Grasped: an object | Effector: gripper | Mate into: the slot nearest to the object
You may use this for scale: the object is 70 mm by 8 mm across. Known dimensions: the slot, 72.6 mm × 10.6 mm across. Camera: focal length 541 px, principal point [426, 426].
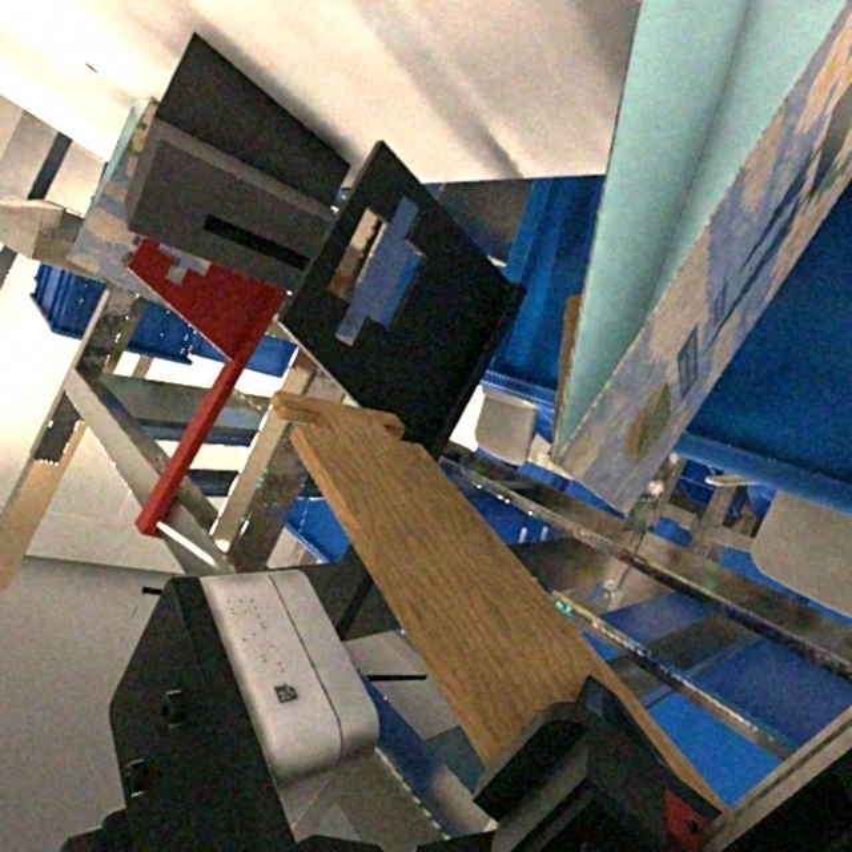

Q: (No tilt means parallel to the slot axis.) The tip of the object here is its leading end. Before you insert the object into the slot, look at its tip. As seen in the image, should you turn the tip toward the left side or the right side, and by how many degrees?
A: The right side, 7 degrees
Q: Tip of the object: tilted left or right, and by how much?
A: Left by 7°
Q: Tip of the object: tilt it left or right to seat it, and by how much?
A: Right by 7°
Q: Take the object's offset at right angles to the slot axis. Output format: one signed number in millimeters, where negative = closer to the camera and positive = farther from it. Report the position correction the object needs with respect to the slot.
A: -6.6
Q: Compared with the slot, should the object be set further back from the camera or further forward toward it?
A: Further forward
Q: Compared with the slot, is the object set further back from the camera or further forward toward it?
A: Further back
